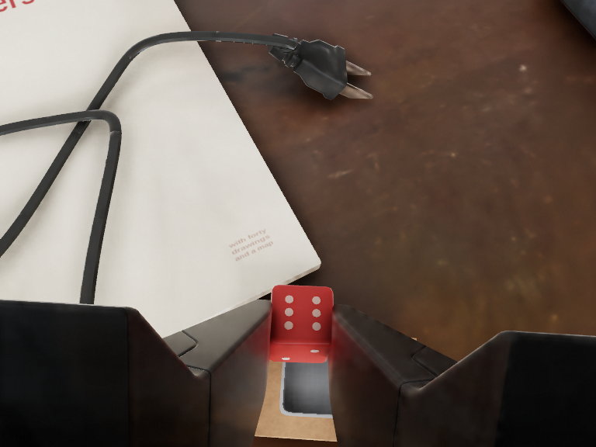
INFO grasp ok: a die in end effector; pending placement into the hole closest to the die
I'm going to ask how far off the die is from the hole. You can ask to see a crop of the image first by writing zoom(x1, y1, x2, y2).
zoom(200, 240, 400, 440)
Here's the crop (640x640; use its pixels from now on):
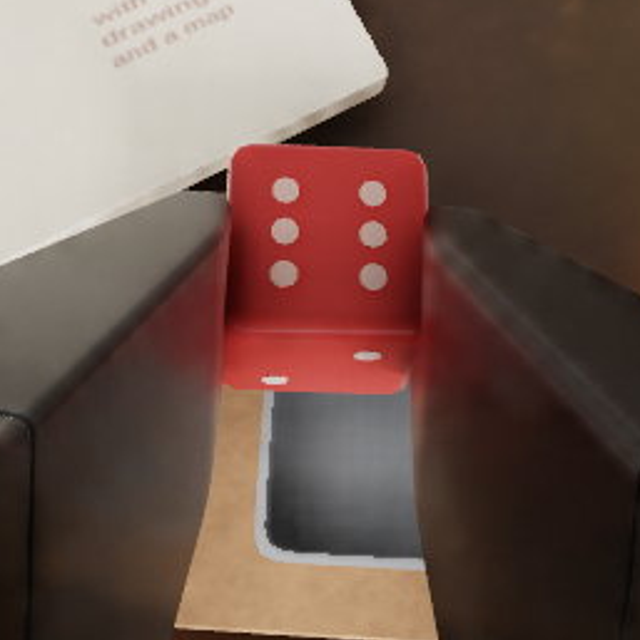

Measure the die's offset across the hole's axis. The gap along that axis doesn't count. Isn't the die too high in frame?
Yes

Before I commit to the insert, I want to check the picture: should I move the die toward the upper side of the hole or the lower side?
Move it toward the lower side in the picture.

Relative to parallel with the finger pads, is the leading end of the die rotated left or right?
Left

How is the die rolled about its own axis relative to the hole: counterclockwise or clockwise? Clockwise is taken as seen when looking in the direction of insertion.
Counterclockwise

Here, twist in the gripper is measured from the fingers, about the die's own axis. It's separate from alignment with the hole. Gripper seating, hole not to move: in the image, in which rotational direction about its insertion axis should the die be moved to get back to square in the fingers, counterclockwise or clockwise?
Clockwise

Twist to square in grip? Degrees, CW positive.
+2°

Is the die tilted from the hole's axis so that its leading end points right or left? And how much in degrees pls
Left, 1°

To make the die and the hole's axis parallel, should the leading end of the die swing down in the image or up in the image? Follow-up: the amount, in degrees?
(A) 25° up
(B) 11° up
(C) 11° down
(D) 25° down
B

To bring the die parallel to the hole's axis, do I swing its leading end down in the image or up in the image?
Up
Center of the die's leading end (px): (313, 304)
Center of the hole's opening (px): (362, 455)
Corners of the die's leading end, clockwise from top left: (225, 214), (403, 221), (408, 400), (216, 394)
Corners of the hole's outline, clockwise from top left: (276, 352), (457, 365), (452, 562), (262, 549)
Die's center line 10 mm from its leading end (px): (324, 255)
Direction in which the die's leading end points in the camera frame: [-0.07, 0.55, 0.83]
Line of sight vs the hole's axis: 6°
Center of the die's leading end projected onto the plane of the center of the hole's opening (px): (296, 346)
